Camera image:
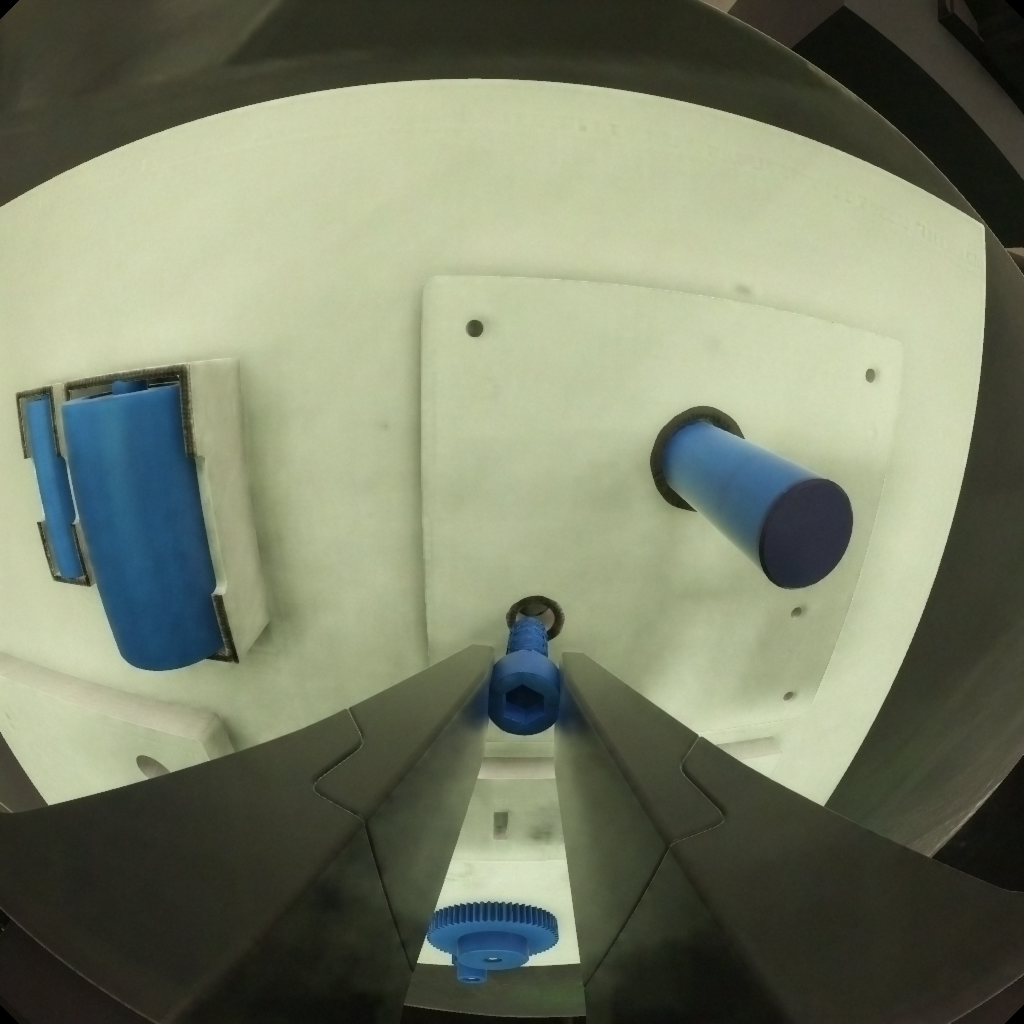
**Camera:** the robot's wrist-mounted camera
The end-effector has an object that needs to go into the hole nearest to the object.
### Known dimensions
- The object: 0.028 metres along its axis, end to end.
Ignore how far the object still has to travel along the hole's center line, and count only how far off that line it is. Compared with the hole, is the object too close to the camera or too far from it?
Too close
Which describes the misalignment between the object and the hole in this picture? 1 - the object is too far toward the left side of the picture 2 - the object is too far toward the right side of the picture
1
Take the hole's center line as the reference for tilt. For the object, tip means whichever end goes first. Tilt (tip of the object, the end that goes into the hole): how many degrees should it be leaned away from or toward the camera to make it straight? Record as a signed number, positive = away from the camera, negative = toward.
-10°
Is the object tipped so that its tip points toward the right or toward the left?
Its tip points toward the right.
